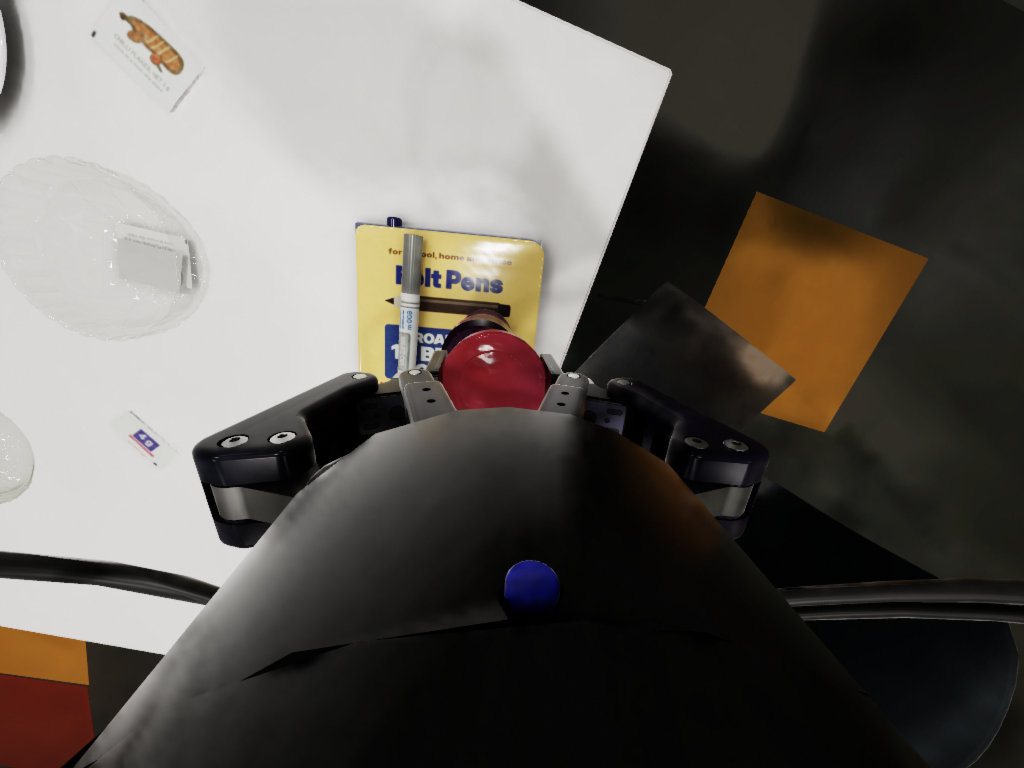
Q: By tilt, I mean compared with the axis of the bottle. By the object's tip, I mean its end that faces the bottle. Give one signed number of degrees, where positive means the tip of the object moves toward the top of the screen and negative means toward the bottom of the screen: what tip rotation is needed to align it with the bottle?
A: 5
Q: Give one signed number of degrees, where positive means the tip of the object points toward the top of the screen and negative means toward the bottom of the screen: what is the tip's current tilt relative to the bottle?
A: -5
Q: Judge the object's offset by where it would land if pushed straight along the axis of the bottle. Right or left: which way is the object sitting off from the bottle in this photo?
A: right
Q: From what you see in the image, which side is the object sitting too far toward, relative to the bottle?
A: The right
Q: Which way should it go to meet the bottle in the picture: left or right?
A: Left
